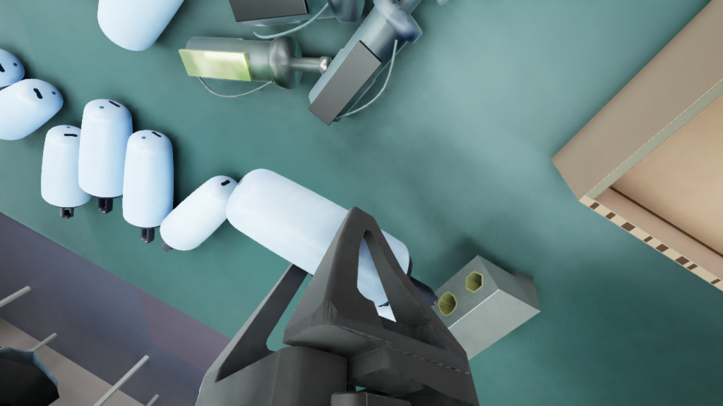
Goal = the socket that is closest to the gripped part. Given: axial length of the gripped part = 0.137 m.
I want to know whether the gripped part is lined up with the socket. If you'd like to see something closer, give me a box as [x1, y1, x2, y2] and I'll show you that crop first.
[400, 250, 500, 350]
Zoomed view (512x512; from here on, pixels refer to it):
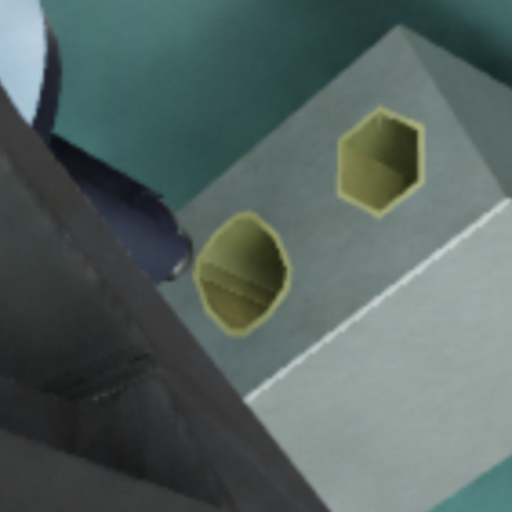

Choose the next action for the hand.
Swing the gripped part's rear end 3.9 degrees down in the image, pivoting on its leading end. Shift the gripped part 1.6 mm up in the image and 1.9 mm away from the camera. Then guide it straight in.

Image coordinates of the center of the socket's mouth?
[241, 272]

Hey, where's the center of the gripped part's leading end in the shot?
[183, 261]

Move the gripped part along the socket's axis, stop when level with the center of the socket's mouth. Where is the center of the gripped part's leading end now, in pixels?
[247, 289]

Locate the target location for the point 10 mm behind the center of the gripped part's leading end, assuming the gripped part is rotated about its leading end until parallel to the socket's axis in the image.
[125, 235]

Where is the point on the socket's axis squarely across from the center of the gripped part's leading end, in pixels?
[177, 244]
